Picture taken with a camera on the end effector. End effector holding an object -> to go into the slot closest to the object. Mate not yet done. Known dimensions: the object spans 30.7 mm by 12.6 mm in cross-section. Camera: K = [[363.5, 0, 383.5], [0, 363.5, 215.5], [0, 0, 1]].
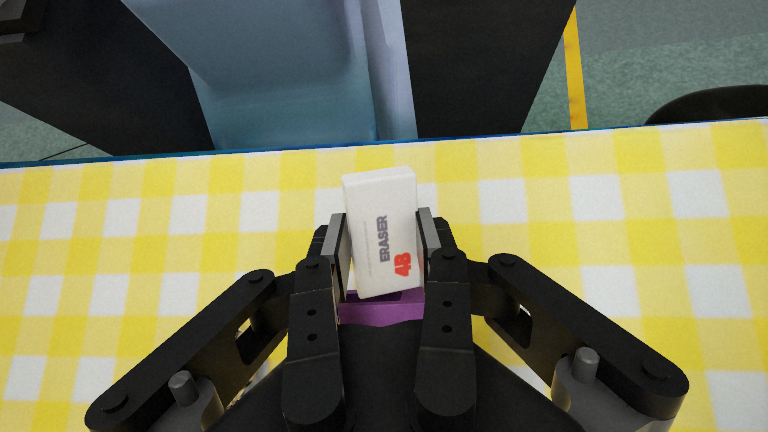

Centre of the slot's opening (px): (369, 297)
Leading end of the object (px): (387, 286)
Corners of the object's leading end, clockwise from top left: (355, 285), (413, 273), (421, 287), (359, 300)
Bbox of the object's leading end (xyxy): [355, 273, 421, 300]
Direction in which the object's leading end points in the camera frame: [0.07, 0.89, 0.44]
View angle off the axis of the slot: 72°
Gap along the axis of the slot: 5.5 mm
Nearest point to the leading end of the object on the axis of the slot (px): (368, 286)
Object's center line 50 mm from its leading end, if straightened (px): (378, 185)
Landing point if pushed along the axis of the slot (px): (388, 297)

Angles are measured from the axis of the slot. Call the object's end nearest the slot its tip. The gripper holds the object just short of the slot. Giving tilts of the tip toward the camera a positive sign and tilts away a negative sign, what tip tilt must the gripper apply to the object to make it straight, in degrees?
+20°

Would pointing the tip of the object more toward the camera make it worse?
No

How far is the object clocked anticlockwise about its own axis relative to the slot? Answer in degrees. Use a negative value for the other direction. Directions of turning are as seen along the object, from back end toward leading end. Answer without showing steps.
19

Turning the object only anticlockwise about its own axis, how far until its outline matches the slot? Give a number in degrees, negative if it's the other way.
-19

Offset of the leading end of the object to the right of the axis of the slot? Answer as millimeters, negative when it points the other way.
9.5

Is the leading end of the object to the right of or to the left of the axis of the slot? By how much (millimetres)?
Right, 9.5 mm

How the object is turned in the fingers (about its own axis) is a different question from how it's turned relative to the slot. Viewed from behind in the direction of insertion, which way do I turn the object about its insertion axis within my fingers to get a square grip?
Clockwise
